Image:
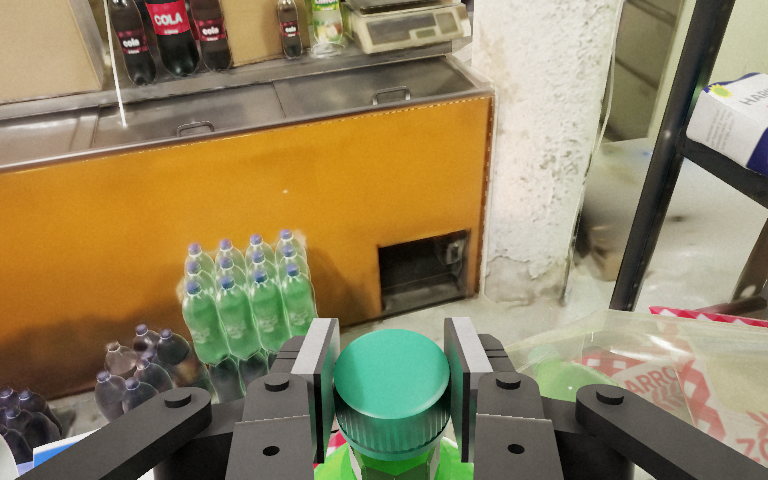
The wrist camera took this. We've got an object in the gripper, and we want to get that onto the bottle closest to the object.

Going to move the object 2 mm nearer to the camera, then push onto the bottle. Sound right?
Yes. It's already straight, so go ahead.
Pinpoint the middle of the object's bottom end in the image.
[393, 408]
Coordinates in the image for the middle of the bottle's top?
[393, 436]
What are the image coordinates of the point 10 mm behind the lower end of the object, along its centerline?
[392, 384]
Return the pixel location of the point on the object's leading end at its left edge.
[336, 412]
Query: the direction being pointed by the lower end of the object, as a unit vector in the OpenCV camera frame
[0.05, 0.81, 0.58]
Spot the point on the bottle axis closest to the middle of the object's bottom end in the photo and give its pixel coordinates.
[392, 413]
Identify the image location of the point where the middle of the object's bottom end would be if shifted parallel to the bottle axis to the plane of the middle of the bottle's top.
[395, 432]
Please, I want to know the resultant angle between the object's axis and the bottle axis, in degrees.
0
